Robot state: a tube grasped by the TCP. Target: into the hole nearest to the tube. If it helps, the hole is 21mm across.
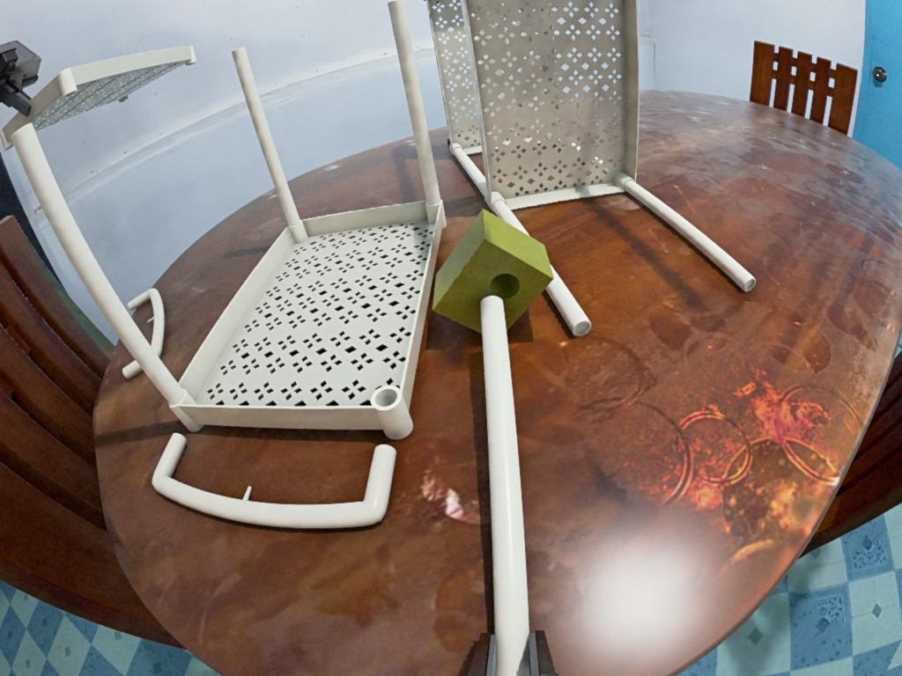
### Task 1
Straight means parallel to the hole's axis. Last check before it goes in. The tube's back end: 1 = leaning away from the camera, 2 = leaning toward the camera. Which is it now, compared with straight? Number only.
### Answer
1

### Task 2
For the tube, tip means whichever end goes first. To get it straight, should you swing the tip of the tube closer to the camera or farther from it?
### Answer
farther

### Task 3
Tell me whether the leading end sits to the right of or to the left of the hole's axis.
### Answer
Left

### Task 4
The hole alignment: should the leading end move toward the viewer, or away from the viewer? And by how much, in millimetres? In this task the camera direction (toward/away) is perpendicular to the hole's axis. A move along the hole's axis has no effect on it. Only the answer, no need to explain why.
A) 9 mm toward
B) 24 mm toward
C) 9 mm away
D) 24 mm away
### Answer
A

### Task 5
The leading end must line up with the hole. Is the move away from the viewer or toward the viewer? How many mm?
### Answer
Toward, 9 mm
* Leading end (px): (491, 303)
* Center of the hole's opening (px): (505, 286)
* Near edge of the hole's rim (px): (503, 273)
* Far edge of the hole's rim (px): (506, 298)
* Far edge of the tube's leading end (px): (492, 311)
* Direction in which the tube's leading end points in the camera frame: [0.00, -0.77, 0.63]
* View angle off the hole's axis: 35 degrees
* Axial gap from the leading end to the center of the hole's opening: 7 mm
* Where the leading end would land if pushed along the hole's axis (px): (491, 297)
